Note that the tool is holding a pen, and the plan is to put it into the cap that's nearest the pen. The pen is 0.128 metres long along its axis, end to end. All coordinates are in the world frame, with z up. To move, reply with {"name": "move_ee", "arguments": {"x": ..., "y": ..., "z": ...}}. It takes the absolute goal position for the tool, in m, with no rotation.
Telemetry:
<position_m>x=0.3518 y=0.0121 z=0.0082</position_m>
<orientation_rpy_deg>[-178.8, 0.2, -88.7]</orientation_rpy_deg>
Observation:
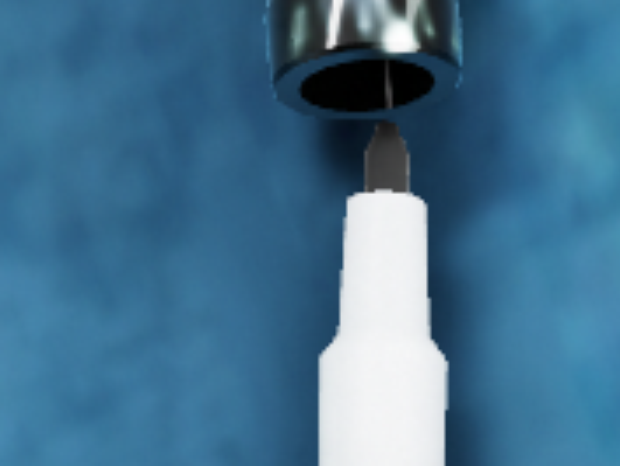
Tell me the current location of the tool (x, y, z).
x=0.3518 y=0.0121 z=0.0082
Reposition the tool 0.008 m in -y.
{"name": "move_ee", "arguments": {"x": 0.3518, "y": 0.0041, "z": 0.0082}}
